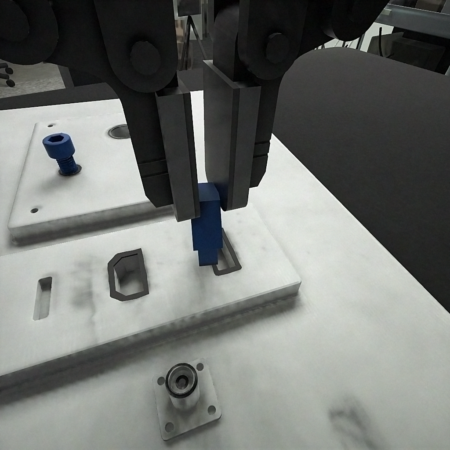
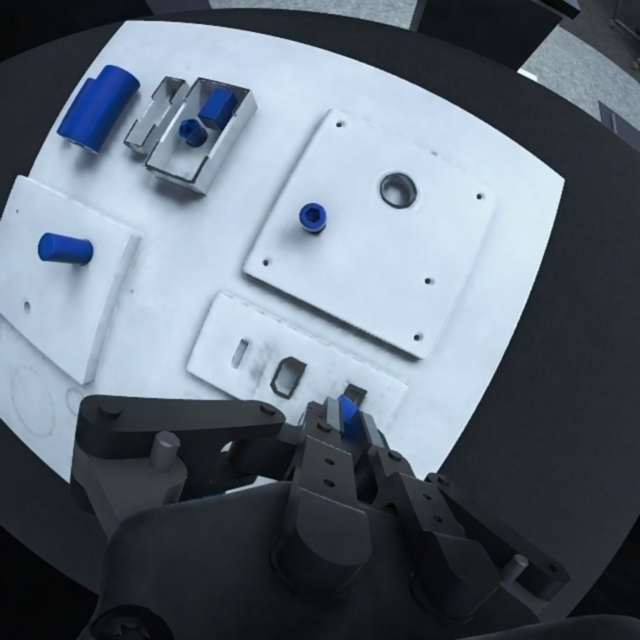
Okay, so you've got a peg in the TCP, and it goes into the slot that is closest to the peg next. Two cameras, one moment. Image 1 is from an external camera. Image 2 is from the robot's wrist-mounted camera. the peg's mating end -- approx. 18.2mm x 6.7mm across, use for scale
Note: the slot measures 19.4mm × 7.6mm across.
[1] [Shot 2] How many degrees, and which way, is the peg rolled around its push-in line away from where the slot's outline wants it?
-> 12° clockwise.
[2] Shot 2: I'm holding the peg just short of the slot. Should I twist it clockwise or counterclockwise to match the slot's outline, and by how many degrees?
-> Counterclockwise, 12 degrees.
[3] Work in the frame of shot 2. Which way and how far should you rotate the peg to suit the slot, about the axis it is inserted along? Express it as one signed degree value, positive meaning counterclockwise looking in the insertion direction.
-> +12°
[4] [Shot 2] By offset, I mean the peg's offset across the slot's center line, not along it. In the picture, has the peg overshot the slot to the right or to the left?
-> It has overshot to the left.
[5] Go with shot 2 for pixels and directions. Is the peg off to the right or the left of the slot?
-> It's off to the left.
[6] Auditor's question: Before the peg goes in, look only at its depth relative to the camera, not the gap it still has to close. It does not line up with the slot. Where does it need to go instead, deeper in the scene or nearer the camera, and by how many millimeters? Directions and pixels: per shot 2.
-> Deeper in the scene, 1.3 mm
